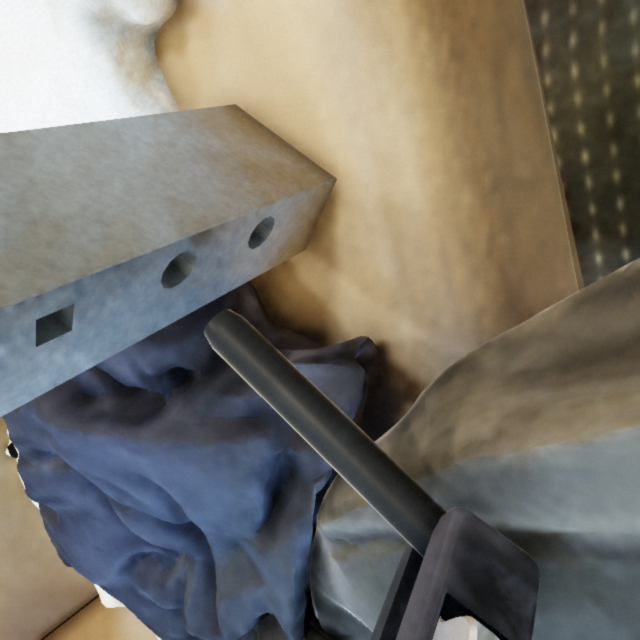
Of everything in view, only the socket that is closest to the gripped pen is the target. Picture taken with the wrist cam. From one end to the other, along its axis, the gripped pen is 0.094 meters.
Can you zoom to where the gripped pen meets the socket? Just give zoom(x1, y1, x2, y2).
zoom(80, 230, 340, 490)
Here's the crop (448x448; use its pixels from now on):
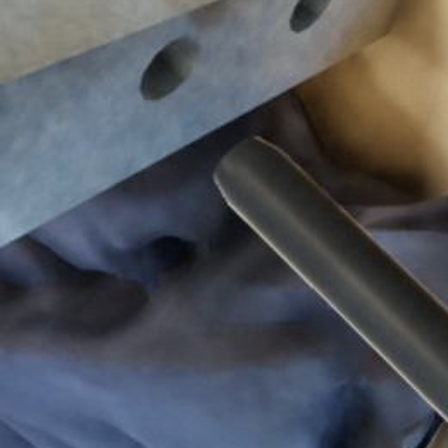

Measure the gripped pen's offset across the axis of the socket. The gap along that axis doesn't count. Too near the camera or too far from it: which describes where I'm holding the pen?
Too near the camera.

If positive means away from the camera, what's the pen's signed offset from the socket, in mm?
-2.3 mm

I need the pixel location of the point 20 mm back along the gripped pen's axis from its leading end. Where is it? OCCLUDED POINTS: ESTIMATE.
(331, 251)

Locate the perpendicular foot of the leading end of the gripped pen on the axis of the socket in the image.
(258, 141)

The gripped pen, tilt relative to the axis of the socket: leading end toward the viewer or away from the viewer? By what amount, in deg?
0°

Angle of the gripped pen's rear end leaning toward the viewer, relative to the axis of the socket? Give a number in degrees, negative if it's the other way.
0

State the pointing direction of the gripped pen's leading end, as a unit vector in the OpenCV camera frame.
[-0.72, -0.66, 0.22]

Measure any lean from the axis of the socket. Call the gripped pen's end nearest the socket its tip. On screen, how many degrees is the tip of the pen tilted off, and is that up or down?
4°, up

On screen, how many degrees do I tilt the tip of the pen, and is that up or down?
4°, down

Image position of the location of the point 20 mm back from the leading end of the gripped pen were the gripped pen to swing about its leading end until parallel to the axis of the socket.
(337, 244)

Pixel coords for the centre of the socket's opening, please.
(170, 68)

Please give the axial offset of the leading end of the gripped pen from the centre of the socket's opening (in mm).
18.9

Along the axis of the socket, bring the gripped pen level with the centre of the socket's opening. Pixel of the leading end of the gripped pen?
(147, 83)

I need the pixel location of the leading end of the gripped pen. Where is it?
(236, 159)

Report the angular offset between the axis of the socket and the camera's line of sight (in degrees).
62

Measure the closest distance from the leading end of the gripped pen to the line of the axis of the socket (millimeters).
4.7
